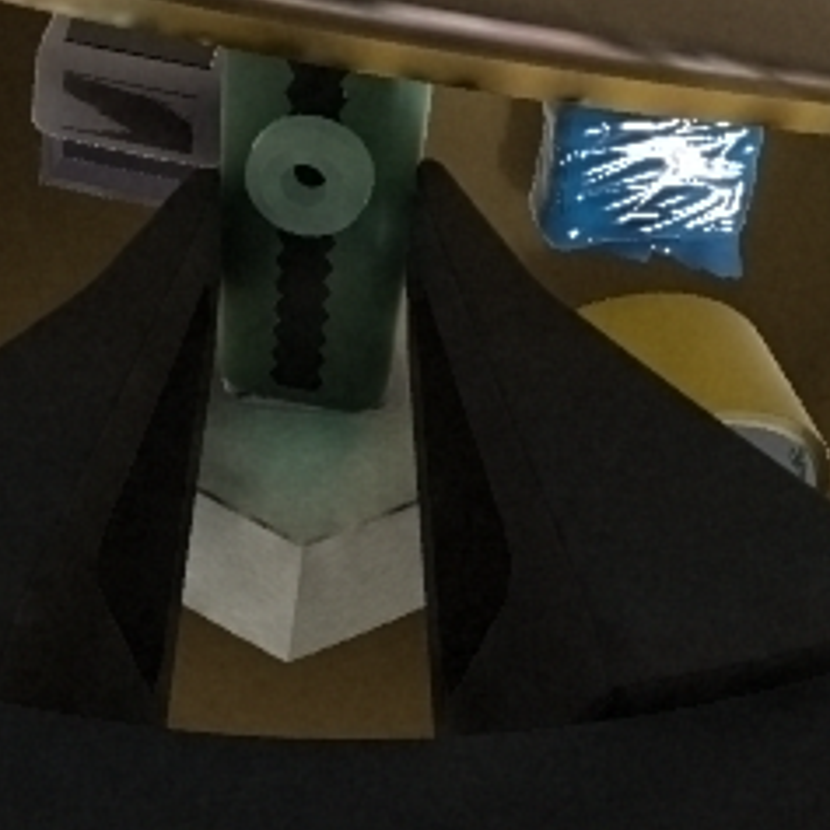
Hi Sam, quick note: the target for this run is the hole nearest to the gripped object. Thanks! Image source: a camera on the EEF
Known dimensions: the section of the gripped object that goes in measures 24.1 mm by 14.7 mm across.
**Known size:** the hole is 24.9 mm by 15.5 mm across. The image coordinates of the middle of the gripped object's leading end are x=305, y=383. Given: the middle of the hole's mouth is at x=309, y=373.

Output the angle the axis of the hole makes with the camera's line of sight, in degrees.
48°
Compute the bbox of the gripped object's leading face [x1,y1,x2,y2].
[229, 349, 380, 420]
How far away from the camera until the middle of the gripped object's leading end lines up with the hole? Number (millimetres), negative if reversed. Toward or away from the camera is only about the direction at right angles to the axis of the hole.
+2.9
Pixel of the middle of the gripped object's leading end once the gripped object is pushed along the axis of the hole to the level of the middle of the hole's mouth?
x=305, y=385
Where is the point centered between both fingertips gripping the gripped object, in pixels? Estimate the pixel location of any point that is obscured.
x=315, y=199
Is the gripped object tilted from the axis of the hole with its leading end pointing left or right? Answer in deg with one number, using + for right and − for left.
+1
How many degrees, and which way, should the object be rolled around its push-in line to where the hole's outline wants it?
11° counterclockwise.
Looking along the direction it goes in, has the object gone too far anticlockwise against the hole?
No
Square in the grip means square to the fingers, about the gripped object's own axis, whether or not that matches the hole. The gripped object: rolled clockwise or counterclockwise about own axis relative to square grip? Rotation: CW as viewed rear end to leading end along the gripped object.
Clockwise
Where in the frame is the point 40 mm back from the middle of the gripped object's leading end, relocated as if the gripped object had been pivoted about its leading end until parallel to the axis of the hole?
x=331, y=149
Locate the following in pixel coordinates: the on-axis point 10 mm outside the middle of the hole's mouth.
x=314, y=323
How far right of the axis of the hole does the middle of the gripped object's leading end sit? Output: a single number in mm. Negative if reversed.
-0.4
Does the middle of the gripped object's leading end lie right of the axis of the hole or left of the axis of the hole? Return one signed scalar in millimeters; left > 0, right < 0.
+0.4
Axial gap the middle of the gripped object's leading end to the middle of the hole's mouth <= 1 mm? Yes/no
Yes
